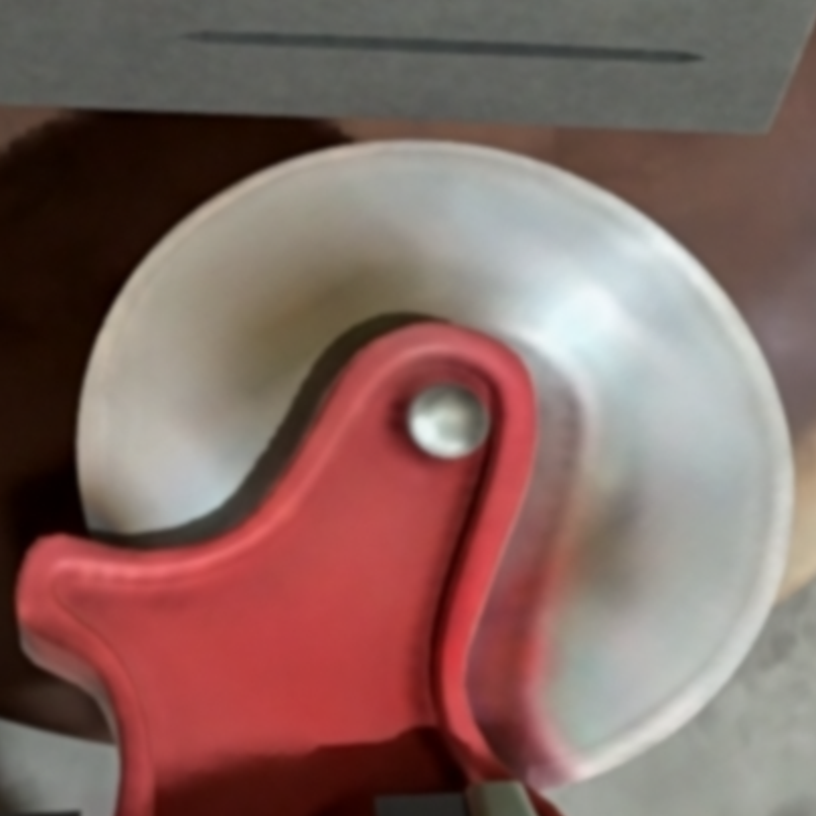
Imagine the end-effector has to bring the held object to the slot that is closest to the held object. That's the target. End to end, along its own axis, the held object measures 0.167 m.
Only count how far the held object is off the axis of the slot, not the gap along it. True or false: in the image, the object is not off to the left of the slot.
False

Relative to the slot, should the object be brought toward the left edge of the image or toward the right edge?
It should be brought toward the right edge.
